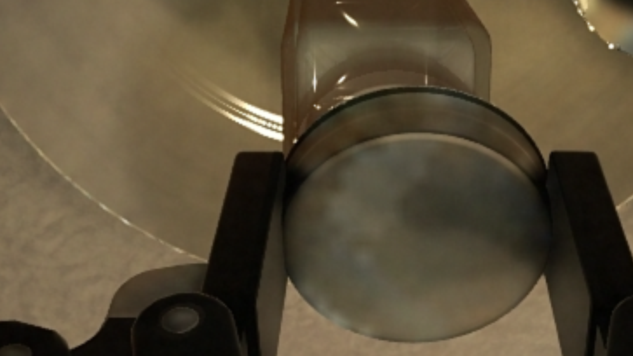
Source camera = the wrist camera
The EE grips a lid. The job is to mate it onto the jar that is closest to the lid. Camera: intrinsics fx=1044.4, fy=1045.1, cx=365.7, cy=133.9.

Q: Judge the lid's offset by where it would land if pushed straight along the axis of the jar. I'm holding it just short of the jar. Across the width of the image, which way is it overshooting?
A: To the right.

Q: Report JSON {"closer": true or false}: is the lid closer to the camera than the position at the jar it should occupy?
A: {"closer": true}

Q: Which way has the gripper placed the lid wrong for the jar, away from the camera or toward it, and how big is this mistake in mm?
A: Toward the camera, 1.9 mm.

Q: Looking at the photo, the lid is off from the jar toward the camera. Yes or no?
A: Yes

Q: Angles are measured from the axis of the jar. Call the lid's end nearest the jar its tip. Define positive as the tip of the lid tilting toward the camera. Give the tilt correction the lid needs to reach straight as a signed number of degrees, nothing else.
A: -15

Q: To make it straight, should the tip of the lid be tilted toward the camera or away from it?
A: The tip should be tilted 15° away from the camera.

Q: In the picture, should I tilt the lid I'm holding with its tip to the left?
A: Yes

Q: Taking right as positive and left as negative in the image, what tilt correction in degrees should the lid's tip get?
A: -5°
